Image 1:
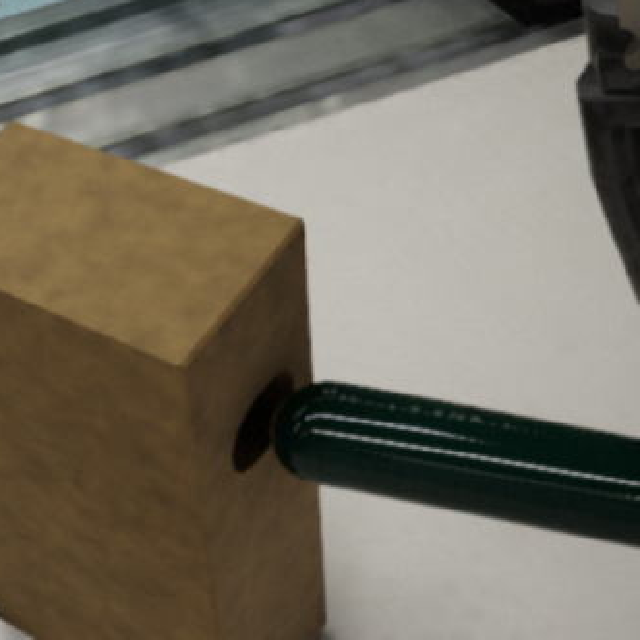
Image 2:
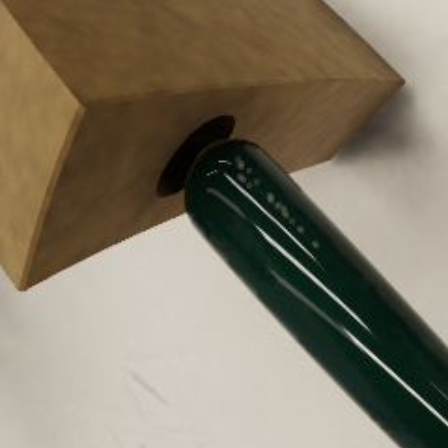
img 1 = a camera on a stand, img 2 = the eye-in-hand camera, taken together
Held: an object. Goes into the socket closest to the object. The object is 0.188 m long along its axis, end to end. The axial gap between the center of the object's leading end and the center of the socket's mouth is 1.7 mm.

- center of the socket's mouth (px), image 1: [263, 421]
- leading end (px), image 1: [277, 422]
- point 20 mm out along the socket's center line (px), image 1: [409, 484]
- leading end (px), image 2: [203, 162]
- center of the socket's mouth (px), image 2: [195, 157]
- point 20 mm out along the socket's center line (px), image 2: [287, 260]
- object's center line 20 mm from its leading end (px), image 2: [294, 261]
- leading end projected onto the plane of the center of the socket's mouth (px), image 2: [196, 154]
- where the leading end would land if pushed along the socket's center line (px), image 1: [266, 417]
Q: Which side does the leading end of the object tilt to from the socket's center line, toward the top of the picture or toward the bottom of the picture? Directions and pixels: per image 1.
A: down
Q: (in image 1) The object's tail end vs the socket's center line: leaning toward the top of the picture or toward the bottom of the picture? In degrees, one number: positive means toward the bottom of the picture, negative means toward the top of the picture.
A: -12
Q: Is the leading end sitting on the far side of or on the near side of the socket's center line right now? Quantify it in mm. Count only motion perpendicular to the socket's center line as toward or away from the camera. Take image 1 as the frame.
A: 0.2 mm to the far side
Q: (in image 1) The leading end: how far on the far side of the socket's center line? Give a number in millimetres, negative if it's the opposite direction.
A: +0.2
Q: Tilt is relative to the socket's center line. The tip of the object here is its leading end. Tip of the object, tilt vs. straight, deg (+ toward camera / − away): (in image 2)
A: -12°
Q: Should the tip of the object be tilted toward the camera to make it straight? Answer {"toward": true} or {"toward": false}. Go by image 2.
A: {"toward": true}
